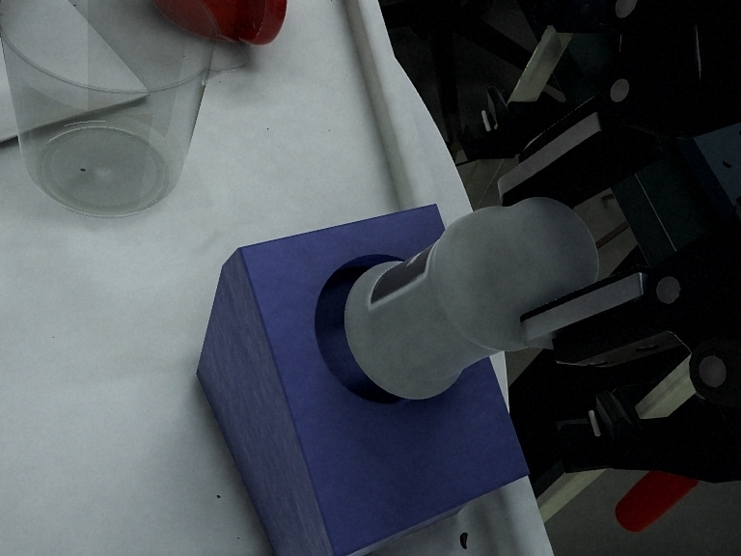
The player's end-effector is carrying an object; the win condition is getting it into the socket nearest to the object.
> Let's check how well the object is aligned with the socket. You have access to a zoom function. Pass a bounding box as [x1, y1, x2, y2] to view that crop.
[290, 170, 670, 550]
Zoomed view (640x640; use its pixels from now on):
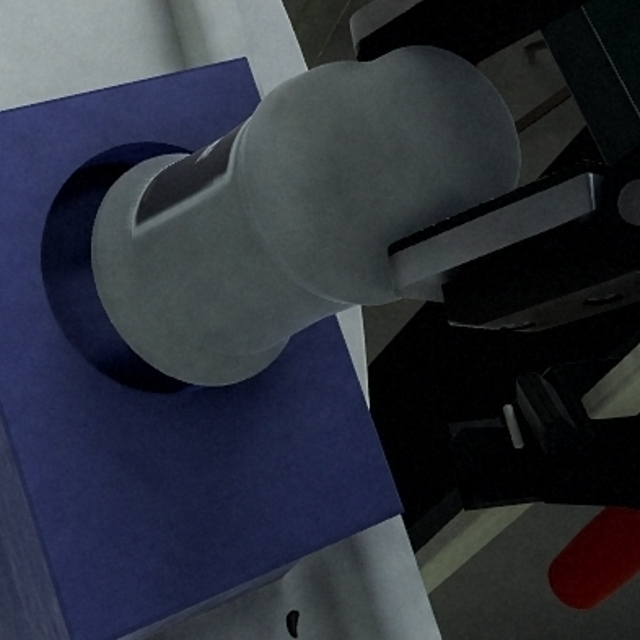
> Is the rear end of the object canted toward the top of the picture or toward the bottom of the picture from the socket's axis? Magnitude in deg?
Up, 3 deg
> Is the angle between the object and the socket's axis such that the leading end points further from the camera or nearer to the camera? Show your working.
If it were straight, the object would be seen about 28° from end-on
It's seen about 37° from end-on
Its rear end leans 37 - 28 = 9° further from the camera, so its leading end points nearer to the camera
Final answer: Nearer
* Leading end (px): (193, 270)
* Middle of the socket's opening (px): (161, 264)
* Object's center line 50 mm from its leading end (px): (365, 176)
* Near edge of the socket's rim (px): (52, 312)
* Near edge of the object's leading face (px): (101, 310)
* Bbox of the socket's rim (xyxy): [40, 142, 273, 393]
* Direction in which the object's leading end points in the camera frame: [-0.50, 0.34, 0.80]
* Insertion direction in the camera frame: [-0.40, 0.25, 0.88]
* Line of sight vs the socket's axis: 27 deg
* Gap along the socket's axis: 9.6 mm
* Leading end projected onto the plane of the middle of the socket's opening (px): (171, 279)
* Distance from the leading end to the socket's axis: 3.4 mm
